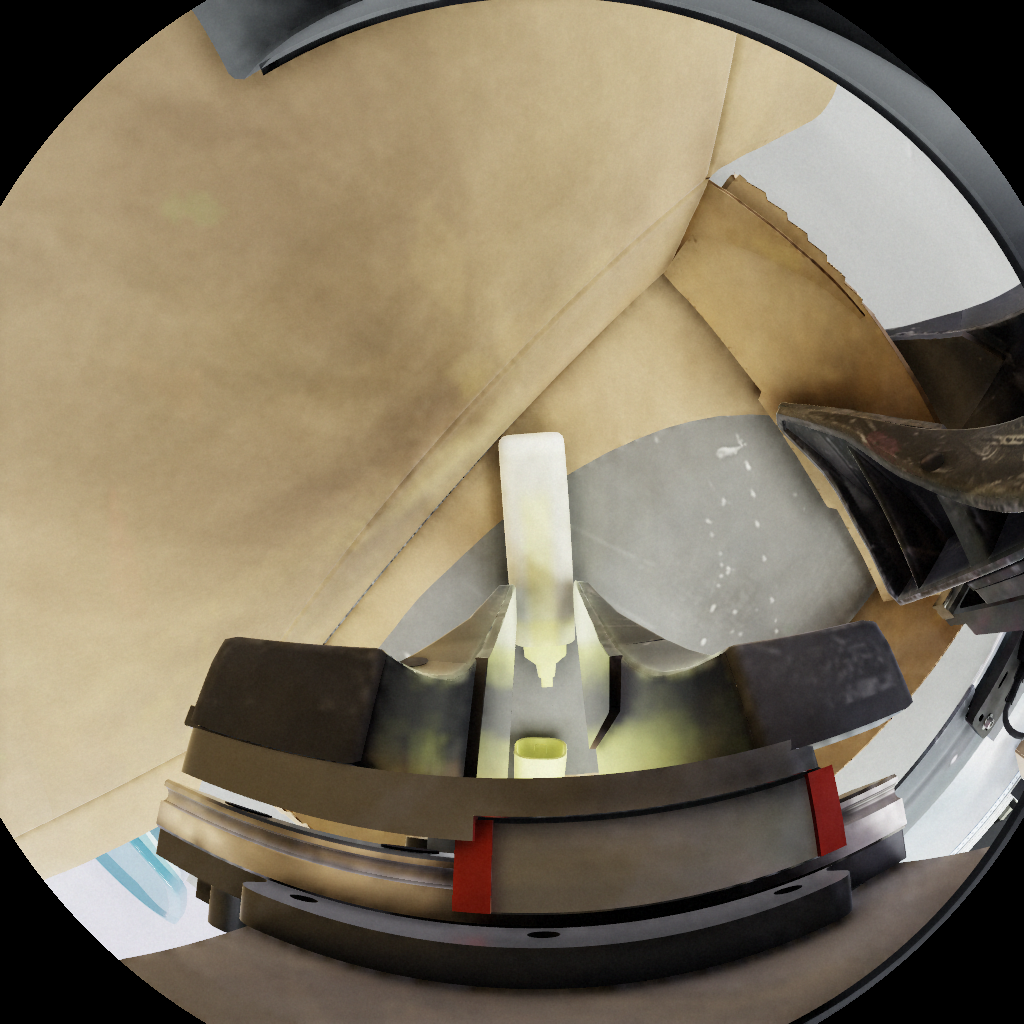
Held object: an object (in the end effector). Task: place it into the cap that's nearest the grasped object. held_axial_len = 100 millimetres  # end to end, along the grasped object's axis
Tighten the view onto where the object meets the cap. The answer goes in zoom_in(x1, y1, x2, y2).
zoom_in(420, 590, 620, 790)
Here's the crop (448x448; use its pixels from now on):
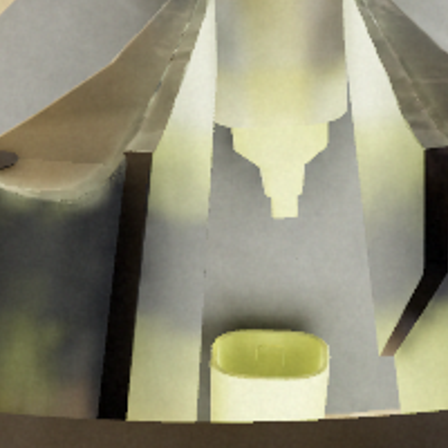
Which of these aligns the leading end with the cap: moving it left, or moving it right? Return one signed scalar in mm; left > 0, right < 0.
1.6
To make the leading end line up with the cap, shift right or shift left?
Left
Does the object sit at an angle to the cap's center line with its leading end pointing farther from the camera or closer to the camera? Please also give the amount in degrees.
1° farther
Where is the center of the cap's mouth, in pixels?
[270, 354]
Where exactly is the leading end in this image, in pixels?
[284, 215]
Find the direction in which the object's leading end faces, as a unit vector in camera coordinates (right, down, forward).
[0.08, 0.98, 0.16]
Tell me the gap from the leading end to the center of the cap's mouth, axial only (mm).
34.8
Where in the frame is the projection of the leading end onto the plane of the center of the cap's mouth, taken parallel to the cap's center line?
[278, 354]
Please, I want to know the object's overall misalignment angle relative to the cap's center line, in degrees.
5
